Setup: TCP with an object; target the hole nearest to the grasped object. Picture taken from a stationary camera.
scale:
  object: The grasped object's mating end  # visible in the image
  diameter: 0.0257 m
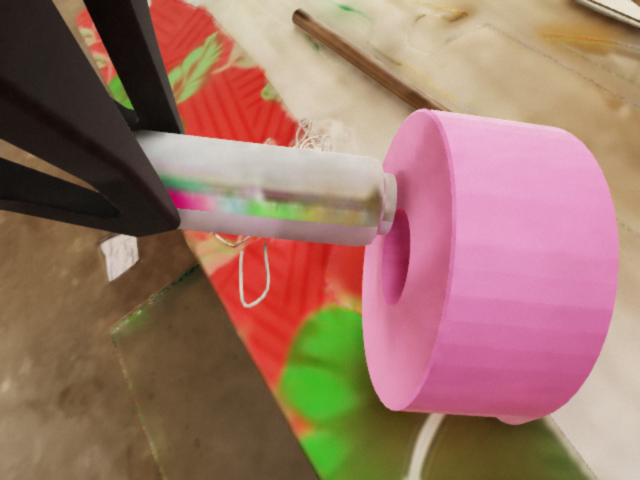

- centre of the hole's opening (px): [394, 257]
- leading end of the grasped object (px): [388, 204]
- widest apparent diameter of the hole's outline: 99 px
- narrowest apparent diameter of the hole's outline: 27 px
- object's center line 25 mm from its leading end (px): [302, 195]
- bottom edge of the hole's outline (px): [388, 306]
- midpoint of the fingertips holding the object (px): [164, 188]
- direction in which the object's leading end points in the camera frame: [0.99, 0.10, 0.11]
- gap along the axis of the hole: 2.3 mm
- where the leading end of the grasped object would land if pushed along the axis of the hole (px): [395, 205]

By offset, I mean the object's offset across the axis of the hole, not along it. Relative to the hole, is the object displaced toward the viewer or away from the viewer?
Away from the viewer

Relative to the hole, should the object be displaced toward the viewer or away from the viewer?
Toward the viewer

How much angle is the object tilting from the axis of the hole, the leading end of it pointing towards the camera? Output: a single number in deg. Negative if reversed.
0

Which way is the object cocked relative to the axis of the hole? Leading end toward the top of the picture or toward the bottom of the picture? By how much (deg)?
1 degree up
